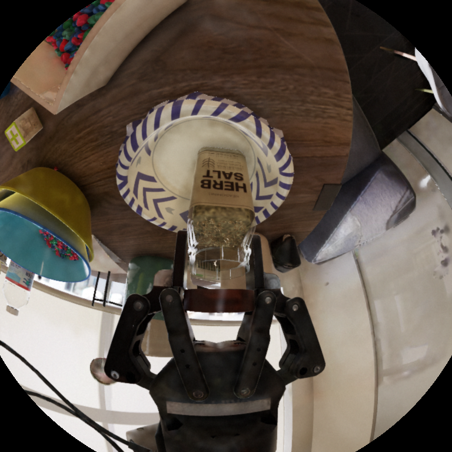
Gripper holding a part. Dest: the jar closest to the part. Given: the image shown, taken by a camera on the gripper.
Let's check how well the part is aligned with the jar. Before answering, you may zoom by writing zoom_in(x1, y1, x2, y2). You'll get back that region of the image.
zoom_in(160, 230, 280, 350)
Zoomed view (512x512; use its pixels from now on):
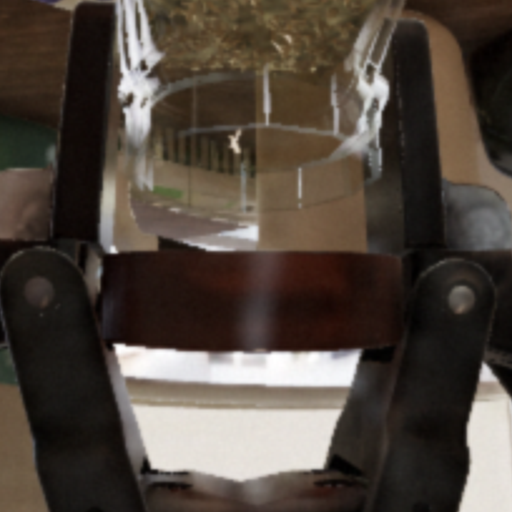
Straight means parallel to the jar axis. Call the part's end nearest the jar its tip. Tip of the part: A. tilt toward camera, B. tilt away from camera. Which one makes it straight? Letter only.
B
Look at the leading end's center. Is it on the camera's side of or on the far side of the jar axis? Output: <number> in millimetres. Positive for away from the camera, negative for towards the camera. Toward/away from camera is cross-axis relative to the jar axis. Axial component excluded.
4.0
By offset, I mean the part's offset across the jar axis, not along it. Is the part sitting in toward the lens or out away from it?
out
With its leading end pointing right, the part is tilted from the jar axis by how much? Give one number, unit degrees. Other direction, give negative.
1
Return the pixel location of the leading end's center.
x=251, y=260
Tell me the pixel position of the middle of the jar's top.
x=254, y=175
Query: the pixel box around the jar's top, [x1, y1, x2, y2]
[126, 123, 381, 212]
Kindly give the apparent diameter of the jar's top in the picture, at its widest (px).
255 px
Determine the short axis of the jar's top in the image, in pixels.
89 px
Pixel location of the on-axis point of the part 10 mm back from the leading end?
x=251, y=329
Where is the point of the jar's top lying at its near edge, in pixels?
x=254, y=123
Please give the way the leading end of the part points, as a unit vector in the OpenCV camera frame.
[0.00, -0.91, 0.41]
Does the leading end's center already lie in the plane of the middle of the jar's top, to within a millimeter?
no
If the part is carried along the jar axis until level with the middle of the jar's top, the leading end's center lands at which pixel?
x=250, y=184
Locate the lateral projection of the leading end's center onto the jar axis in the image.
x=255, y=253
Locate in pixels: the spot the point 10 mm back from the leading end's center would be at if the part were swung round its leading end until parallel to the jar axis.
x=252, y=328
